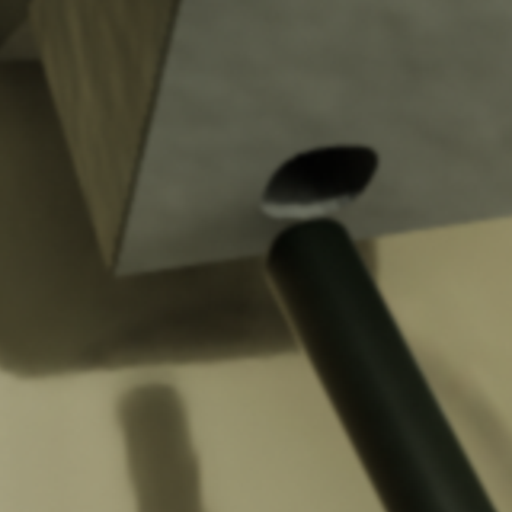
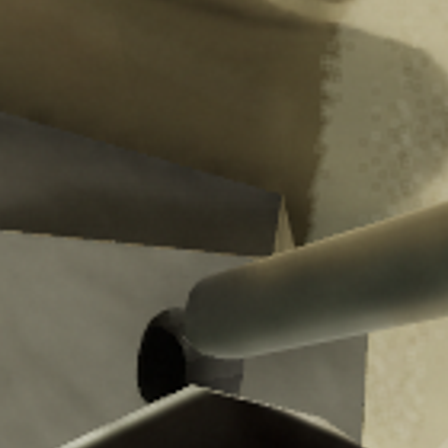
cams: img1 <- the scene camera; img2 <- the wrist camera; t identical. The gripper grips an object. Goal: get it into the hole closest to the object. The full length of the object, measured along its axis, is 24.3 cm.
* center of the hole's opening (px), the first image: (319, 182)
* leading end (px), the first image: (298, 238)
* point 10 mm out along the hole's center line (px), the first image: (356, 276)
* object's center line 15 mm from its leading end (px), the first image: (370, 376)
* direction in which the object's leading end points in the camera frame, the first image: [-0.40, -0.80, 0.45]
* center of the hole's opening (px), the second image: (191, 364)
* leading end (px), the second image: (221, 317)
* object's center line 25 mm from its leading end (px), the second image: (286, 301)
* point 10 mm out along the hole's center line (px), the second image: (224, 358)
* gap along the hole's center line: 0.27 cm
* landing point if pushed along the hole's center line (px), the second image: (212, 319)
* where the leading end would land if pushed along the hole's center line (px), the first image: (289, 213)
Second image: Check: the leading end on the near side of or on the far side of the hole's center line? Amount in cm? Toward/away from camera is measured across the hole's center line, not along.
0.29 cm to the far side
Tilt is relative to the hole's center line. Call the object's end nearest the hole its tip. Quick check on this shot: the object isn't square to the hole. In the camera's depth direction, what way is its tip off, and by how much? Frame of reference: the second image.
Away from the camera, 6°
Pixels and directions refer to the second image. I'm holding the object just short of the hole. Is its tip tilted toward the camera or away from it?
Away from the camera.
